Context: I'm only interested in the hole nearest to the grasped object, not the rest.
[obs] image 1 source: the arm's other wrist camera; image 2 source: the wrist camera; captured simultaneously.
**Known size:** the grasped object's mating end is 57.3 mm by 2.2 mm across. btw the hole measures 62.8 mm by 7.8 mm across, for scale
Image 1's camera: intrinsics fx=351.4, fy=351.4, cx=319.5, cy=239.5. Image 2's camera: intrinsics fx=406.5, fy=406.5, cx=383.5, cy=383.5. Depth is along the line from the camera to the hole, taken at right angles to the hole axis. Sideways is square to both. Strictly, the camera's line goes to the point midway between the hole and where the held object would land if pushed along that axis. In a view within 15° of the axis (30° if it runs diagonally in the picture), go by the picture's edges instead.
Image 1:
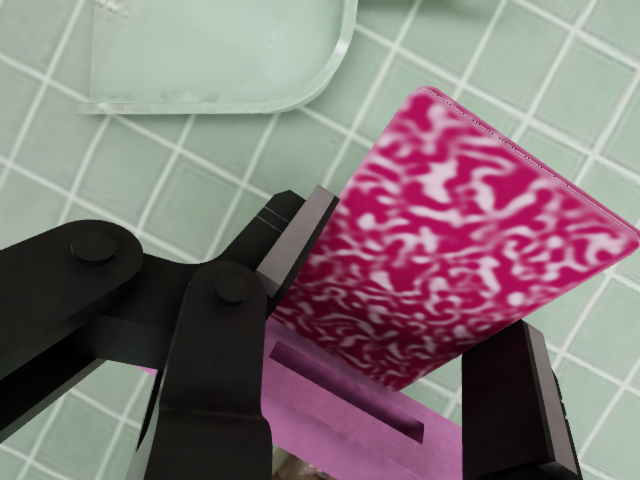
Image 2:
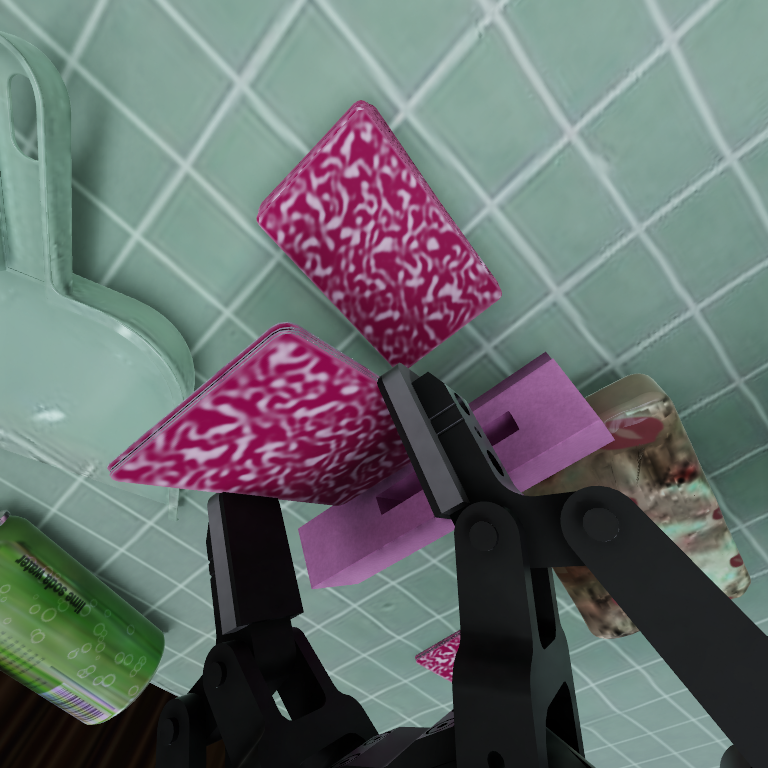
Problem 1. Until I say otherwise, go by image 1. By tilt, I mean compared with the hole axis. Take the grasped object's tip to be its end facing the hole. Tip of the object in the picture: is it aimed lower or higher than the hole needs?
higher
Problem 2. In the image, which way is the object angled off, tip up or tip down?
Tip up
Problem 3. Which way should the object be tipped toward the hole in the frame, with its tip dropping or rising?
dropping
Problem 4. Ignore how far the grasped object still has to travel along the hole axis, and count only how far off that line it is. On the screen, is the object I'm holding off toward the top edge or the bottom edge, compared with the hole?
top
